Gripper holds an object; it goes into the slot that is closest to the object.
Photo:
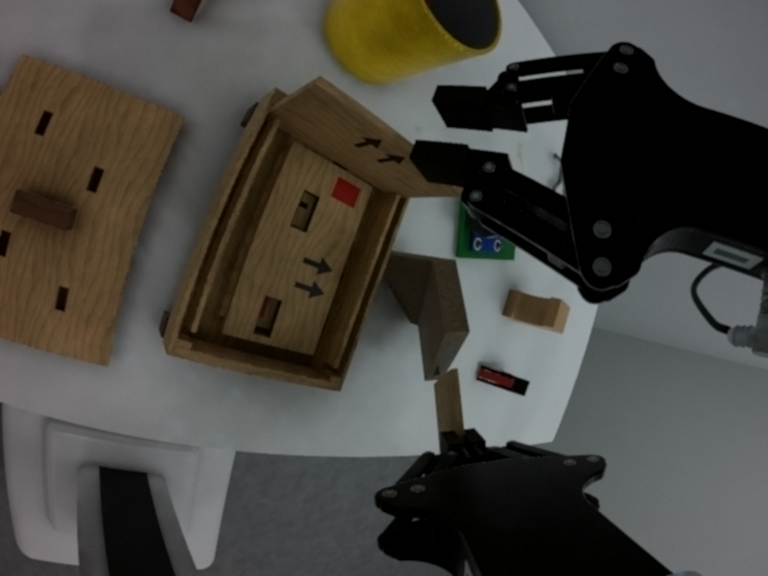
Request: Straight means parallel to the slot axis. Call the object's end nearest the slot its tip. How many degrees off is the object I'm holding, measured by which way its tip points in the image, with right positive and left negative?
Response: 2°
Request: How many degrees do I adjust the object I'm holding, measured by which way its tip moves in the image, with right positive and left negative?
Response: -2°
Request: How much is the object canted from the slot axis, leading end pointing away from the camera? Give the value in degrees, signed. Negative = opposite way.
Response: -7
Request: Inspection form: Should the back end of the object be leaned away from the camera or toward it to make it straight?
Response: The back end should be leaned 7° toward the camera.
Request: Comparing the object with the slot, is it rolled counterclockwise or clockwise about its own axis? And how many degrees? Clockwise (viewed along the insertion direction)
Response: Clockwise, 1 deg
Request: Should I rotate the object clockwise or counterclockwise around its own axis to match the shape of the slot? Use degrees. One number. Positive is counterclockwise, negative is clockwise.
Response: 1
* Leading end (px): (444, 376)
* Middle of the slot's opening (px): (442, 362)
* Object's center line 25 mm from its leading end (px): (448, 418)
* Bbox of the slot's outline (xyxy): [432, 346, 455, 375]
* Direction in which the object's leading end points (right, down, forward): [-0.06, -0.92, 0.39]
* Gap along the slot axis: 9 mm
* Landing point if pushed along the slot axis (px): (442, 362)
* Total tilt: 7 deg
